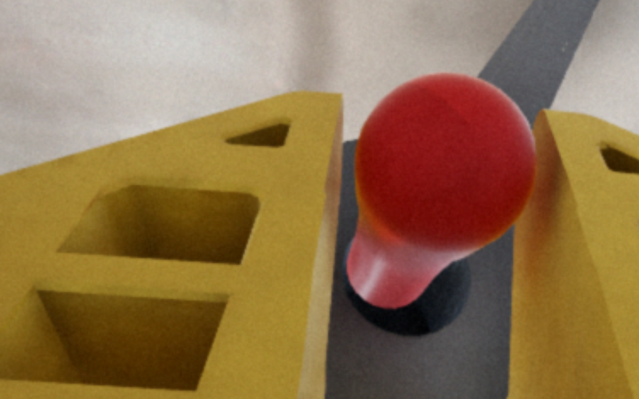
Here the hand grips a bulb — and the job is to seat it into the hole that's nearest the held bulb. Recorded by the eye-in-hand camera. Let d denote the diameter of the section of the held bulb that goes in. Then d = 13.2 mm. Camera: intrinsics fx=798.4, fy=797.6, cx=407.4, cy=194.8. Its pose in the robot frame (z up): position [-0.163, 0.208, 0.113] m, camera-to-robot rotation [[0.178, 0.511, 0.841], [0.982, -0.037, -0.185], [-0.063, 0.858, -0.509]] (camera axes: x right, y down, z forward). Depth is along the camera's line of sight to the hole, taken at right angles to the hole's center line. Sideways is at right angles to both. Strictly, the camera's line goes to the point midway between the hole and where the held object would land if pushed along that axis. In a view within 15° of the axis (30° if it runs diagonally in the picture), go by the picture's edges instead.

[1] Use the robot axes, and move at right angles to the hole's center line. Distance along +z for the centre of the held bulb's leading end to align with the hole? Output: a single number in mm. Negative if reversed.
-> -2.3
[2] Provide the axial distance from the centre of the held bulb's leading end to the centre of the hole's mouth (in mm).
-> 5.5
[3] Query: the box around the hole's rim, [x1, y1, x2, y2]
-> [342, 214, 471, 336]
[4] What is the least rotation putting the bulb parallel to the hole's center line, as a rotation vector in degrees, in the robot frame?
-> [-3, -8, 0]
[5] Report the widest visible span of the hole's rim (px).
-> 132
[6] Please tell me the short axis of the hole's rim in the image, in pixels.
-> 118
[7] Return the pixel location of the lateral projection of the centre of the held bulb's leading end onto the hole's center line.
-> (415, 255)
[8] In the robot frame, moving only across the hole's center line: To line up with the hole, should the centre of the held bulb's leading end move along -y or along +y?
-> +y
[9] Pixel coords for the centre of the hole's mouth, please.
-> (407, 273)
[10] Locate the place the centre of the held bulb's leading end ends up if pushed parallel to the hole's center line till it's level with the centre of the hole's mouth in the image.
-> (380, 285)
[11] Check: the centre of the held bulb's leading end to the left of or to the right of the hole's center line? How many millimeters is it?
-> 2.5 mm left
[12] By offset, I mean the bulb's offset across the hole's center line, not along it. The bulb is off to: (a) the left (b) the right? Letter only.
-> a
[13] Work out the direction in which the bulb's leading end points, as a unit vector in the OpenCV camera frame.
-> [-0.17, 0.36, 0.92]
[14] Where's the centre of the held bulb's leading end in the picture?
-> (387, 268)
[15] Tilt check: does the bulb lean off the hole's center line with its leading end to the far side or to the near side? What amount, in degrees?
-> 8.3° to the far side
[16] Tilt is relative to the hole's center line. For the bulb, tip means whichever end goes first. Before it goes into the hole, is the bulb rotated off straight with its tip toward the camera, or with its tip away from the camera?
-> It's rotated with its tip away from the camera.
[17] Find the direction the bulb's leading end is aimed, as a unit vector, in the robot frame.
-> [0.92, -0.35, -0.15]
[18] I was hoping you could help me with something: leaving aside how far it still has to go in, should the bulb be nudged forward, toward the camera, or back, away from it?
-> back
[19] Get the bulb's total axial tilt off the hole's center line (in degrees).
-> 8.5
